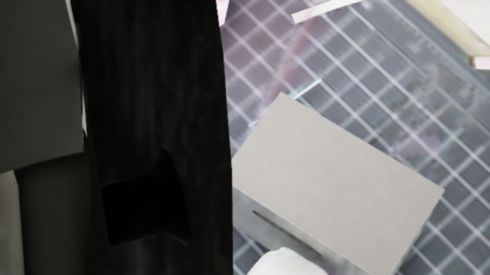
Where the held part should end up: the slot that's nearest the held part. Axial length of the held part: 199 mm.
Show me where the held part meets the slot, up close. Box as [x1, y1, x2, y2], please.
[230, 35, 470, 275]
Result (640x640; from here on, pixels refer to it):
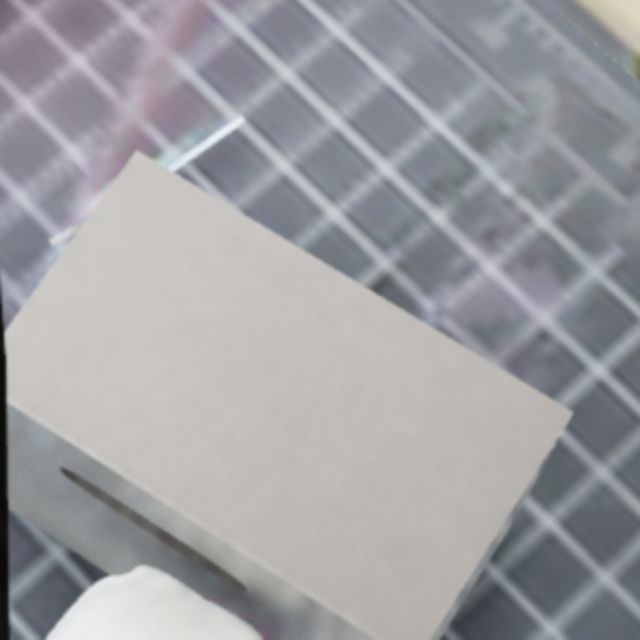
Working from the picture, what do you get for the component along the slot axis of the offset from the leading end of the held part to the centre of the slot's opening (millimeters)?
3
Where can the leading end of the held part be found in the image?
[204, 598]
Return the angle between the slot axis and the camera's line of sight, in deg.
78
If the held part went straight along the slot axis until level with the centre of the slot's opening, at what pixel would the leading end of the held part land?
[221, 573]
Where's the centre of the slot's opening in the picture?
[152, 528]
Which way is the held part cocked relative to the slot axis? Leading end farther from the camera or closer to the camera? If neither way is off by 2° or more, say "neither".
Farther
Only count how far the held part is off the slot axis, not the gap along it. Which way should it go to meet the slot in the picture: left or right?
Left
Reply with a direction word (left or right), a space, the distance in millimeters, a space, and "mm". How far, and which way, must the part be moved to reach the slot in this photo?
left 9 mm
